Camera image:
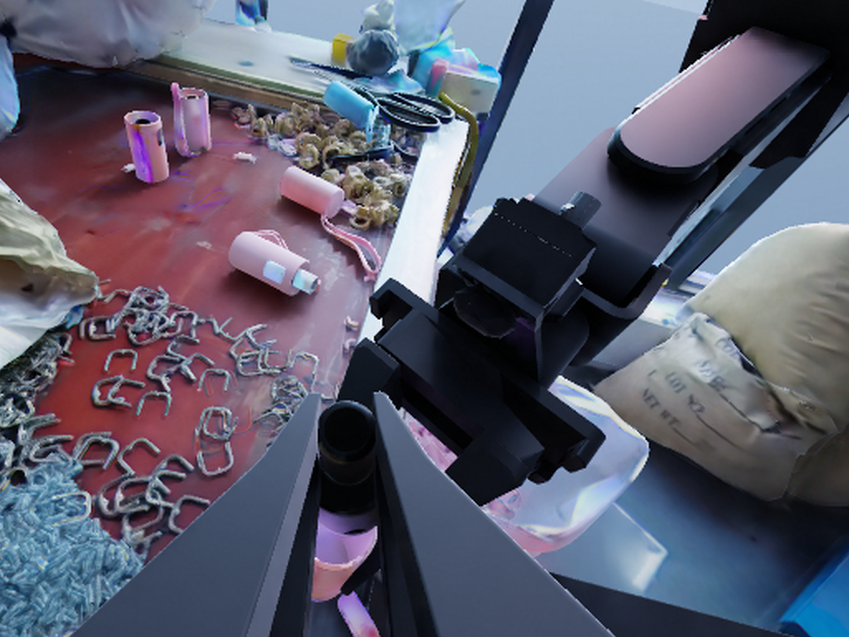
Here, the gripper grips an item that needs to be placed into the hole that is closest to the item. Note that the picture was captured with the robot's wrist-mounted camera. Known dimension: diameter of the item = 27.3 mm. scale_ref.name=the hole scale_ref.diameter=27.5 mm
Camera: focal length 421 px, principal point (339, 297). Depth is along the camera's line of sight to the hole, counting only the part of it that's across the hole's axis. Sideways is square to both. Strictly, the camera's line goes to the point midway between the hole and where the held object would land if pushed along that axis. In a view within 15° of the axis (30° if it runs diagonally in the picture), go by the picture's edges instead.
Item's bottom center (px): (349, 489)
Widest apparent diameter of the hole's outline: 82 px
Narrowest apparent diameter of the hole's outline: 74 px

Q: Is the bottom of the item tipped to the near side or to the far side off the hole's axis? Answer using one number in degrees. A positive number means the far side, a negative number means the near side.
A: 10

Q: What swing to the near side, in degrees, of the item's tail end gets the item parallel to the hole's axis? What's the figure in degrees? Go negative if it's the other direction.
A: -10

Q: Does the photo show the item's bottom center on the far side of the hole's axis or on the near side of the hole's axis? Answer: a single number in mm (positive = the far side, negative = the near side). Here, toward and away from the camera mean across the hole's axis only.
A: 2.1
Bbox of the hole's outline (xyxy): [298, 481, 373, 563]
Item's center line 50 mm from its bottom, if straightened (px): (381, 412)
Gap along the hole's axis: 24.4 mm
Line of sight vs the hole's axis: 19°
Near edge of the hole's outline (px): (319, 559)
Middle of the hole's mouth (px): (336, 520)
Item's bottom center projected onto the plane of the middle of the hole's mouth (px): (338, 514)

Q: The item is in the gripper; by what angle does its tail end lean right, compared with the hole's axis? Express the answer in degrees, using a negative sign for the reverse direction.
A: -6

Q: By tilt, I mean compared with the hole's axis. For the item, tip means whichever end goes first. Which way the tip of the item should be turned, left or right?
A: It should be turned to the left.
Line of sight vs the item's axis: 14°
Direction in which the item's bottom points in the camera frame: [0.03, 0.62, 0.78]
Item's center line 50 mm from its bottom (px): (346, 433)
